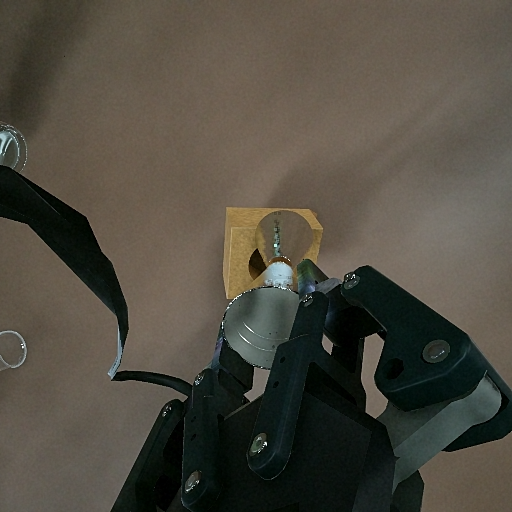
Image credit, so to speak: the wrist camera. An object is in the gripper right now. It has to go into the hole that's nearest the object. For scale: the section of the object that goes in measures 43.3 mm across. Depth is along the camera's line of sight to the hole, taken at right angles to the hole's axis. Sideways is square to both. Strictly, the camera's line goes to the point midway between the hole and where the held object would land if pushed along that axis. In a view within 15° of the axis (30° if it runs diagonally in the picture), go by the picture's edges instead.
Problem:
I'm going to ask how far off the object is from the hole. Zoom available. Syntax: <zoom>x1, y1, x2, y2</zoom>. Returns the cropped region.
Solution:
<zoom>190, 130, 490, 430</zoom>
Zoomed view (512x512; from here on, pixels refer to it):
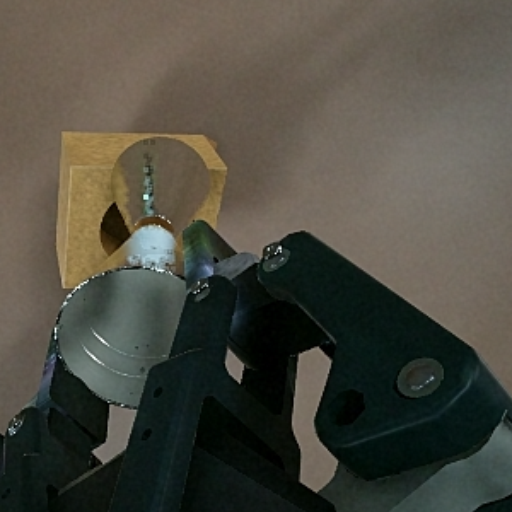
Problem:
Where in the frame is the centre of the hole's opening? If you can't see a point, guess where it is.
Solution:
[147, 229]
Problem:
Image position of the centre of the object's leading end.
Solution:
[160, 184]
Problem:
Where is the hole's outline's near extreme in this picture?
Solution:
[129, 191]
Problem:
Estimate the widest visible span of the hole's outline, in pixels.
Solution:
96 px
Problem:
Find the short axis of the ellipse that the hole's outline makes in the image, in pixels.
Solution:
80 px
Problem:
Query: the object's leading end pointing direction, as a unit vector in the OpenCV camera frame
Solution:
[0.11, -0.42, 0.90]
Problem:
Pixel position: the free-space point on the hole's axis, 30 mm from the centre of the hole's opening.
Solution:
[162, 265]
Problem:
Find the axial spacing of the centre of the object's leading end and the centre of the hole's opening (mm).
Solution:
7.1 mm
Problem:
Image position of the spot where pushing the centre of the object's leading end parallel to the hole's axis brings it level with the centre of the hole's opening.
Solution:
[156, 176]
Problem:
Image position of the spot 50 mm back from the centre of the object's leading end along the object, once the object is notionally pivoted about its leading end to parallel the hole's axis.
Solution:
[190, 245]
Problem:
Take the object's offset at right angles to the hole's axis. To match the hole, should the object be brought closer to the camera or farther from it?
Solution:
Farther
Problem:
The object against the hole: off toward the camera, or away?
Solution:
toward the camera
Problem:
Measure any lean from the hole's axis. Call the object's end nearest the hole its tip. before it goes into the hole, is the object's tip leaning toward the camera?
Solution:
no
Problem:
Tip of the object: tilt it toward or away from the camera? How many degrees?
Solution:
Toward, 11°
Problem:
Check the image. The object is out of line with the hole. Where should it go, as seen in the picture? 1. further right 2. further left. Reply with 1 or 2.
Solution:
2
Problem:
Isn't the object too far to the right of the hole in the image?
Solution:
Yes
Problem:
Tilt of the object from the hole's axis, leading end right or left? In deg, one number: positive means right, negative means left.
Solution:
13
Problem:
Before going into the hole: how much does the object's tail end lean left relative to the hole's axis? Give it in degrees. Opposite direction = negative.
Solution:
13
